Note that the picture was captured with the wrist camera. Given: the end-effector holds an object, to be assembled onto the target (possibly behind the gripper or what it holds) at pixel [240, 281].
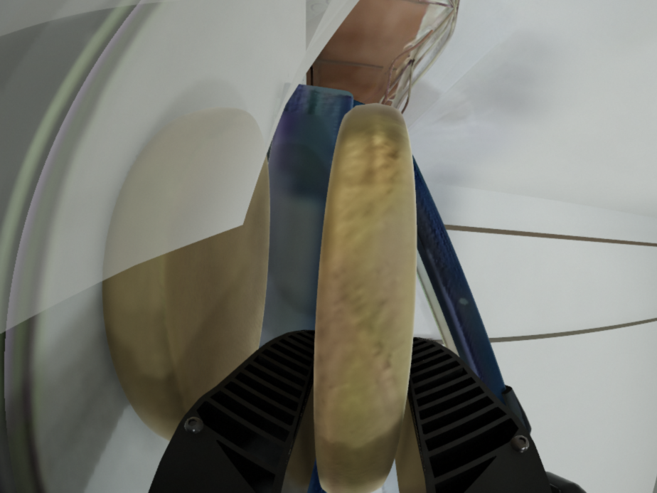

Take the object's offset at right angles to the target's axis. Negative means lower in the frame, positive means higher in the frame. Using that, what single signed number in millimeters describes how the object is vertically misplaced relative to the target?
-3.8 mm
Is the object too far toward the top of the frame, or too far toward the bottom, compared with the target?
Too far toward the bottom
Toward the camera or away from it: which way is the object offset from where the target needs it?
Toward
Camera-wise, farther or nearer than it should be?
Nearer
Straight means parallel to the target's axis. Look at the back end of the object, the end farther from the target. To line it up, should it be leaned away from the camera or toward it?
Away
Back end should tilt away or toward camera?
away
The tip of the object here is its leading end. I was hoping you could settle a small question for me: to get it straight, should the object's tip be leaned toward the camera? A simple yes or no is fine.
Yes
